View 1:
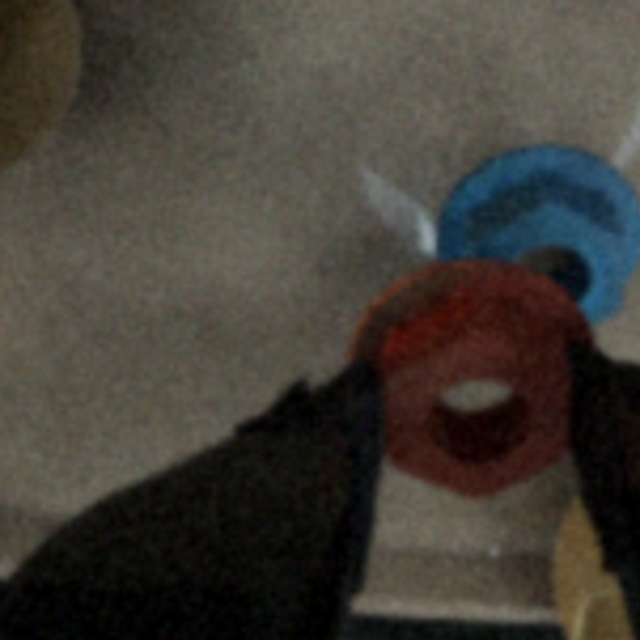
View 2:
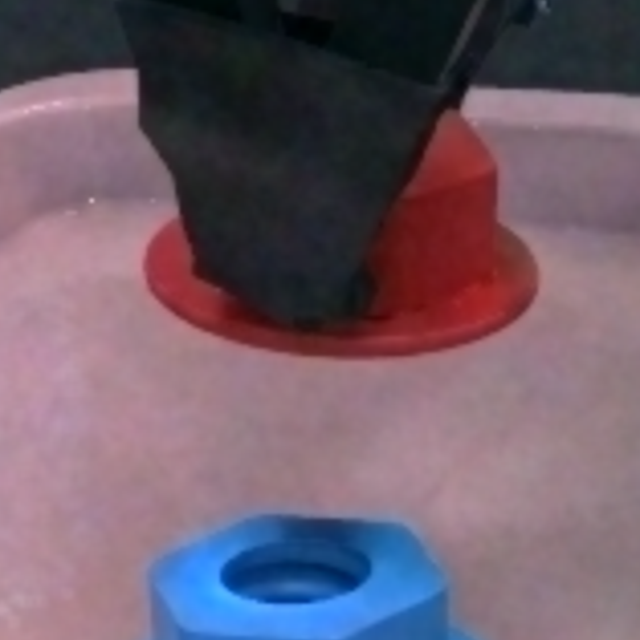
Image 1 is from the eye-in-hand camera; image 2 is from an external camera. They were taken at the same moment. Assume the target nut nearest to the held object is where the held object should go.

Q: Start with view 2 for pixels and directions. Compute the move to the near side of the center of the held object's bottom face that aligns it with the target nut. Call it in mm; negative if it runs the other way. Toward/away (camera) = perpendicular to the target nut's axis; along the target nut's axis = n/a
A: +12.2

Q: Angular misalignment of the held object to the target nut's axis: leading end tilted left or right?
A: Left

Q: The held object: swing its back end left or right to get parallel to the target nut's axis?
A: Left

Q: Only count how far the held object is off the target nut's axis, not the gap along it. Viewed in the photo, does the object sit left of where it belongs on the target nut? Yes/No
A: No

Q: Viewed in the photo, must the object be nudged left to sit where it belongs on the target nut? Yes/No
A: Yes

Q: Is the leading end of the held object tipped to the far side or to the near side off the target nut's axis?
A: Far side
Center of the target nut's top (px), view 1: (549, 281)
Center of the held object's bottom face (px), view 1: (472, 365)
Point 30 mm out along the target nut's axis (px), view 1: (574, 409)
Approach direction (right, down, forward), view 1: [0.02, -0.63, 0.78]
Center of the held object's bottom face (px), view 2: (340, 282)
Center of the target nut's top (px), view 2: (295, 570)
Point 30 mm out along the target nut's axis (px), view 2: (275, 250)
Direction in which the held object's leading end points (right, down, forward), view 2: [-0.01, 0.91, 0.42]
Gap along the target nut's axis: 21.8 mm
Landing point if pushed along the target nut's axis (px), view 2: (353, 508)
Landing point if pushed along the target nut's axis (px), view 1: (464, 275)
